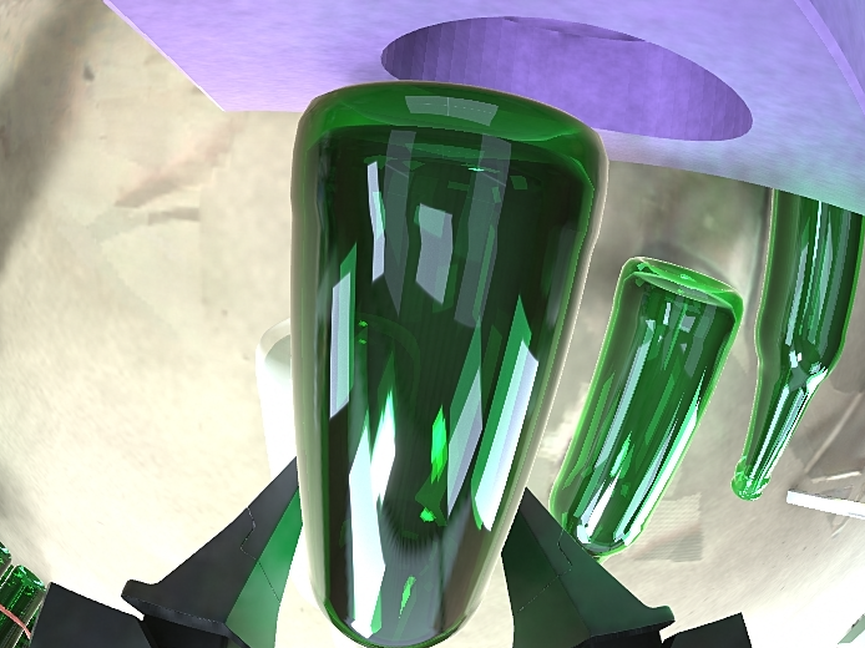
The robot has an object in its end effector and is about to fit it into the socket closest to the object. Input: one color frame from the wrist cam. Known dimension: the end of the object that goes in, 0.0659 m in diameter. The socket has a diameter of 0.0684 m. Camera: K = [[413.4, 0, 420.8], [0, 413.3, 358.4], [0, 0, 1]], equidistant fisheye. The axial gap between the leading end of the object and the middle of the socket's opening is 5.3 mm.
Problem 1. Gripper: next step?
Move the object 21.0 mm to the right and 10.5 mm nearer to the camera. Then push it straight in.
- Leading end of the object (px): (457, 110)
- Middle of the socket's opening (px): (566, 92)
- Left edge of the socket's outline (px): (386, 71)
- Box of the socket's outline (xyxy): [381, 16, 752, 141]
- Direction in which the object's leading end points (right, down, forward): [0.11, -0.90, -0.43]
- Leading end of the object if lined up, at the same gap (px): (563, 117)
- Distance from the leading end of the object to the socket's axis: 23.5 mm
